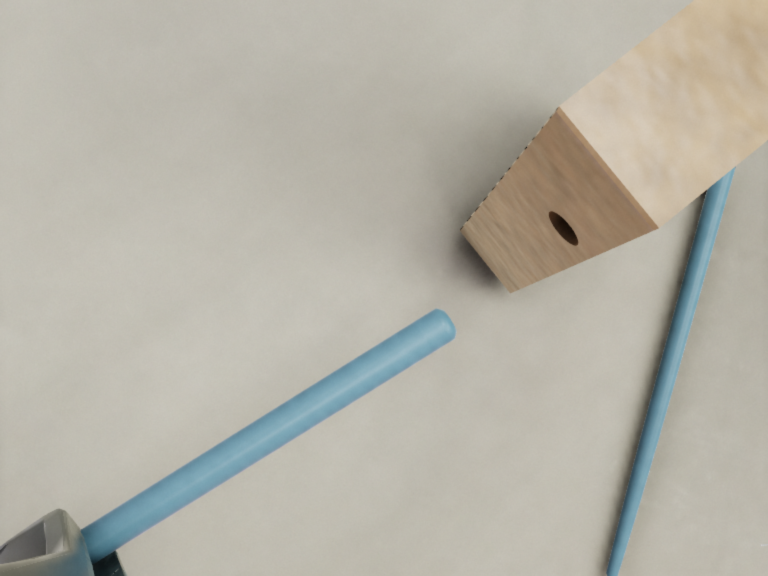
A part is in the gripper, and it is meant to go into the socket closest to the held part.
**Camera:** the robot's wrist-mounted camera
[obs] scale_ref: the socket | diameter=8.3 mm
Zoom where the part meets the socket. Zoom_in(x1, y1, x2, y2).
zoom_in(240, 80, 600, 440)
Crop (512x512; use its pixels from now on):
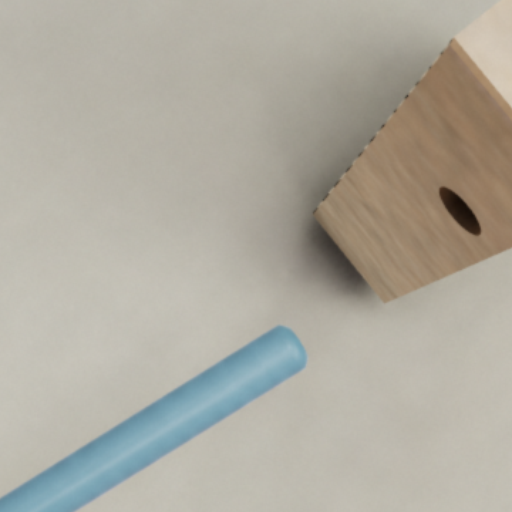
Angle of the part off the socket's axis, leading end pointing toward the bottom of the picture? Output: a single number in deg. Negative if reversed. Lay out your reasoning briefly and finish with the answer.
Leading end at (298, 342)
30 mm back along its center line: (95, 468)
If it were straight, that would be at (111, 491)
The difference has a component of 28.0 px toward the top of the picture
At about 8.03 px/mm, that's 28.0 / 8.03 = 3.5 mm
Its rear end leans asin(3.5 / 30) = 7° that way, so its leading end points toward the bottom of the picture
So: 7
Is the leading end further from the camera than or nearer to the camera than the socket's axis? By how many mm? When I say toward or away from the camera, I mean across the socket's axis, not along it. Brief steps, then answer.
Leading end at (298, 342), socket at (459, 211)
Gap along the axis ≈ 29.3 mm
Pushed straight in, it lands at (473, 202)
Its miss has a component of 16.3 px nearer to the camera
Scale that way ≈ 2.38 px/mm
Offset = 16.3 / 2.38 = 6.8 mm
So: Nearer, 6.8 mm
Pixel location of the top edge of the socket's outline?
(440, 187)
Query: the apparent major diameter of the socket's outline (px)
62 px
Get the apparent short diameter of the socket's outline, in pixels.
19 px
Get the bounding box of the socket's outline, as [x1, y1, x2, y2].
[438, 186, 481, 235]
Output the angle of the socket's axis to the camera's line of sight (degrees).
72 deg
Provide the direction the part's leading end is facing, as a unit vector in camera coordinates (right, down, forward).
[0.85, -0.52, 0.09]
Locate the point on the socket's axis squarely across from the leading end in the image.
(292, 345)
